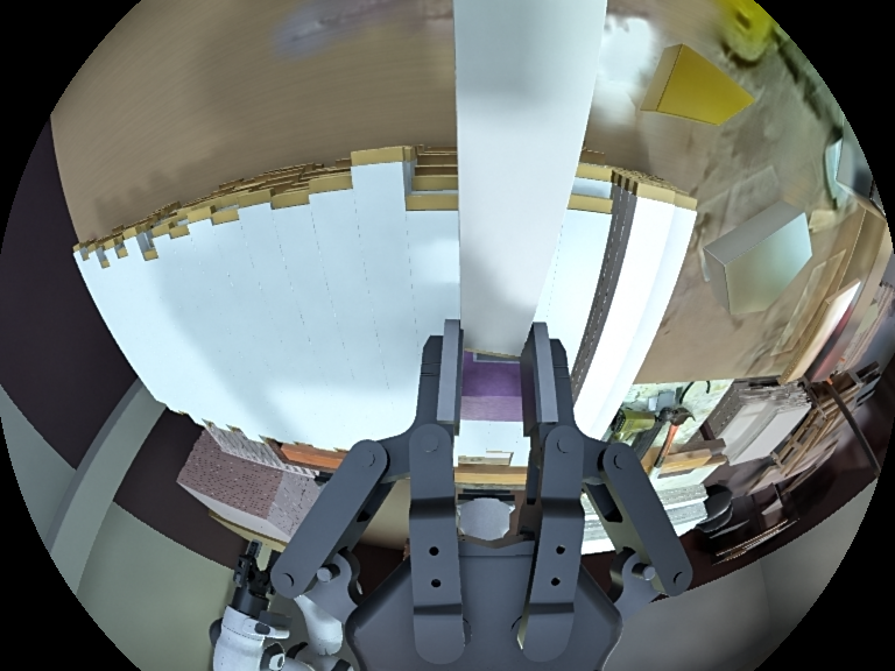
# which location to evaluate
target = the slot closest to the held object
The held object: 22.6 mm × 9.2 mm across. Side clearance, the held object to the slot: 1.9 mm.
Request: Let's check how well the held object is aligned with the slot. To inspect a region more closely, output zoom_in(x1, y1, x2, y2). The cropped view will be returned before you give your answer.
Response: zoom_in(330, 120, 650, 440)
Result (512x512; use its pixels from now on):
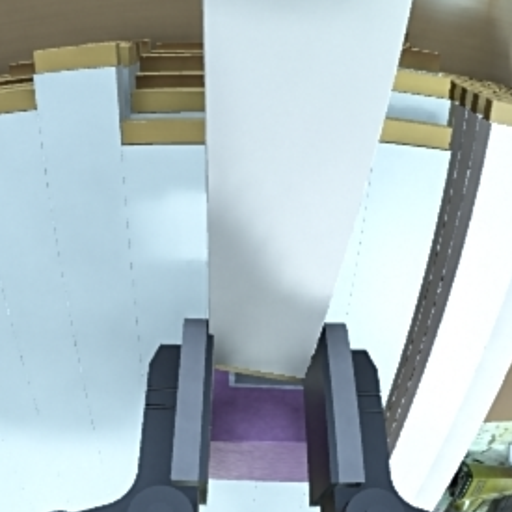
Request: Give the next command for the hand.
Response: Turn the held object 8° anticlockwise, as seen from its back end. Shift the held object 5.8 mm to the right and 13.9 mm further from the camera. Then push it straight in.
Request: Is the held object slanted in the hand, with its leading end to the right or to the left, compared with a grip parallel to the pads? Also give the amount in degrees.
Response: 0°
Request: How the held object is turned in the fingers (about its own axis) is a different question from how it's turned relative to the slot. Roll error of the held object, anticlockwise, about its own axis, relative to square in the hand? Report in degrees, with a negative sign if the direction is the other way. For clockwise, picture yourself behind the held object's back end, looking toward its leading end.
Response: -9
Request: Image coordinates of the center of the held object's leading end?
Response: (257, 367)
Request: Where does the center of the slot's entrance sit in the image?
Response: (279, 366)
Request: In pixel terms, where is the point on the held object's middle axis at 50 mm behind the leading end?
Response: (279, 221)
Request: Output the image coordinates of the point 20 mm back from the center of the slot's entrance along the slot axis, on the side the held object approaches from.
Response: (287, 329)
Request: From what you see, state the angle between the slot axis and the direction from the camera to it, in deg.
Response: 29°
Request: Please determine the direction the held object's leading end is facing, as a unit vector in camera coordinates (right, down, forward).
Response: [0.04, 0.52, 0.85]
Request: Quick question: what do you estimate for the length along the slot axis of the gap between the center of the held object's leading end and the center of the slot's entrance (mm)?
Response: 21.9 mm
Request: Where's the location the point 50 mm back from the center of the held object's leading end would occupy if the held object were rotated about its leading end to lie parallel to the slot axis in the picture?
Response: (277, 221)
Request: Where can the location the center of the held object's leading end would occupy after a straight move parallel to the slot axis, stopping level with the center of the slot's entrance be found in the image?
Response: (251, 404)
